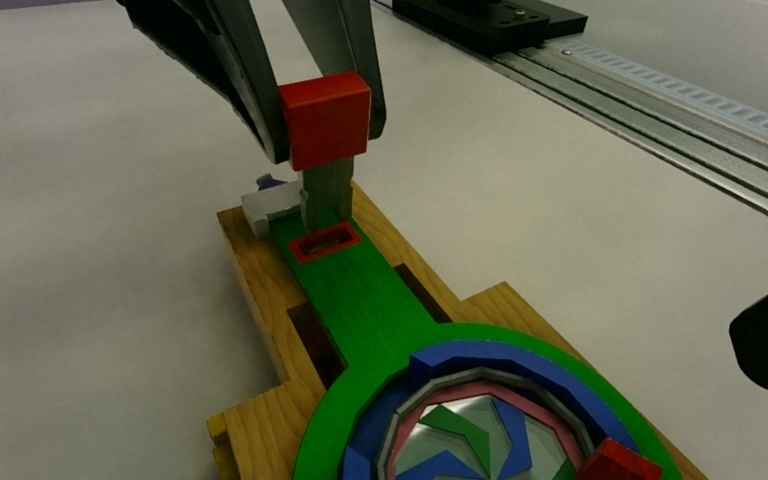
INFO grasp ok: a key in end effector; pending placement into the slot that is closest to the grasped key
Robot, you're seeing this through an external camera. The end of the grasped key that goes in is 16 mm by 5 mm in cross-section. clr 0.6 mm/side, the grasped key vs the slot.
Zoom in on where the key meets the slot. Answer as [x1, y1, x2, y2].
[140, 60, 440, 360]
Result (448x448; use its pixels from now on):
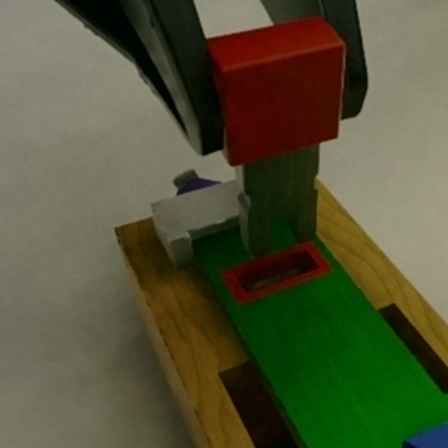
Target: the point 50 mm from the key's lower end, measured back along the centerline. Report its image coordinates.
(274, 51)
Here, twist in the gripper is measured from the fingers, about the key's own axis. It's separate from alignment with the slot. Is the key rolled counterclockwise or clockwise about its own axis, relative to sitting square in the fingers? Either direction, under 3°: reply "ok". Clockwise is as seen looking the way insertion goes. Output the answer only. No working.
ok
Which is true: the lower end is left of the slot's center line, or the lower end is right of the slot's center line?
Right
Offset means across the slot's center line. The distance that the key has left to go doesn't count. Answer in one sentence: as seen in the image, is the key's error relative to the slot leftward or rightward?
Its error is rightward.
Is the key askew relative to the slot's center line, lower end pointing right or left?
Left
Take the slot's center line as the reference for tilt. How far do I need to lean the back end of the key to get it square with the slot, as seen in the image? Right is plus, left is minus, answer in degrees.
-2°
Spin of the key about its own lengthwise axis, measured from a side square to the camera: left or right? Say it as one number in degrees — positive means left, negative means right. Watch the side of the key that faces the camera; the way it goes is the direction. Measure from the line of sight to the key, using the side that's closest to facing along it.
-22
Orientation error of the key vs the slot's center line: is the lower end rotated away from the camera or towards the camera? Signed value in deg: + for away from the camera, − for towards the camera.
10
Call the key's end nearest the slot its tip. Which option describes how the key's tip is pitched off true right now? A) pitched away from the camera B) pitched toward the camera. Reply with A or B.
A
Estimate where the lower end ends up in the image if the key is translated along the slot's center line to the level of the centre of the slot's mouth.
(281, 262)
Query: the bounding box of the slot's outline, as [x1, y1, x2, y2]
[234, 250, 317, 292]
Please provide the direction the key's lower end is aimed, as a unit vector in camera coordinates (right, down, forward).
[-0.09, 0.62, 0.78]
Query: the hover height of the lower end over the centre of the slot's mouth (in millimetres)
5 mm
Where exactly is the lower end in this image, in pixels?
(279, 246)
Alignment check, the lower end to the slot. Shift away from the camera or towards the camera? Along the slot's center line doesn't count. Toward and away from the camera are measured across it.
Towards
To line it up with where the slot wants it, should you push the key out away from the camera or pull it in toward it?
Pull in
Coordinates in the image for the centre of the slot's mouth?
(276, 270)
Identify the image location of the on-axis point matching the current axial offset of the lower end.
(274, 255)
